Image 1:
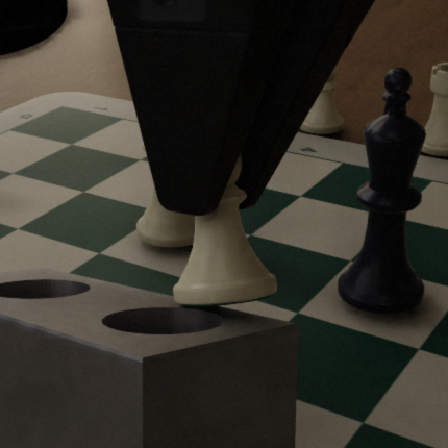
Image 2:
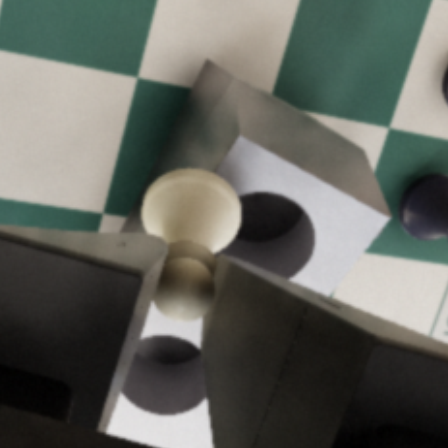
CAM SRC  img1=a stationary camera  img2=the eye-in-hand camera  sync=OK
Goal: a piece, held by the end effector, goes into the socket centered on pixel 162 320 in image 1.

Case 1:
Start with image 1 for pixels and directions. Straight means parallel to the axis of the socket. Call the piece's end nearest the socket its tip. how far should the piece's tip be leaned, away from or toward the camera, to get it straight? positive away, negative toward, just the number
+4°
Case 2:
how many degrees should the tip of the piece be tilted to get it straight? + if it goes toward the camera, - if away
-4°
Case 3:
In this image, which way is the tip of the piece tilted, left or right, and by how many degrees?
Right, 6 degrees
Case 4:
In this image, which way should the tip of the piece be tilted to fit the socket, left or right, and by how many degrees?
Left, 6 degrees
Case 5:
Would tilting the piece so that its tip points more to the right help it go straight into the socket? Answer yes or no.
no
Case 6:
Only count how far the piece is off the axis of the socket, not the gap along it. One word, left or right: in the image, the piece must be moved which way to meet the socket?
left
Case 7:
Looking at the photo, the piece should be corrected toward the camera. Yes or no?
Yes
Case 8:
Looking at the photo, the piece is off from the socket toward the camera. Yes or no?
No
